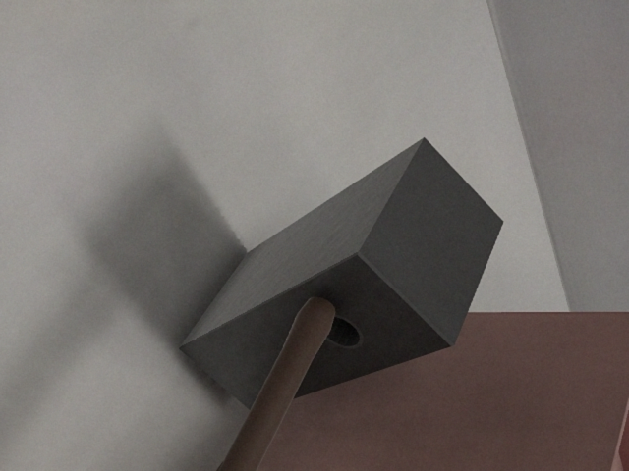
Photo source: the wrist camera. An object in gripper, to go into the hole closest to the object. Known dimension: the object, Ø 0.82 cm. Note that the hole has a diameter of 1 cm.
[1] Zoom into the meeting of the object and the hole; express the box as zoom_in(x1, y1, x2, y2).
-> zoom_in(220, 240, 410, 430)
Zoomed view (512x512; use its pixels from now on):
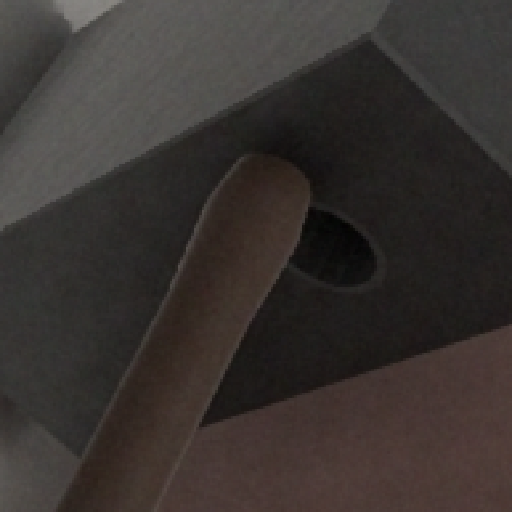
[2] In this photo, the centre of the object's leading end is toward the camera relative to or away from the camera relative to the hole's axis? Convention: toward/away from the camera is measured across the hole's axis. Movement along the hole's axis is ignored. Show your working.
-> Leading end at (274, 179), hole at (323, 246)
Gap along the axis ≈ 1.5 mm
Pushed straight in, it lands at (281, 167)
Its miss has a component of 47.9 px toward the camera
Scale that way ≈ 6.67 px/mm
Offset = 47.9 / 6.67 = 7.2 mm
Final answer: toward
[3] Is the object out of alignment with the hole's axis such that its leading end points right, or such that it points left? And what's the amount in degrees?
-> left, 2 degrees
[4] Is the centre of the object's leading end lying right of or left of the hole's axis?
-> left
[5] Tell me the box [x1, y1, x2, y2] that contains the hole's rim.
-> [270, 206, 376, 286]
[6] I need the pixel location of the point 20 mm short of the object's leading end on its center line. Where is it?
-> (176, 369)
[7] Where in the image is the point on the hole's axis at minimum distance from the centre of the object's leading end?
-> (316, 258)
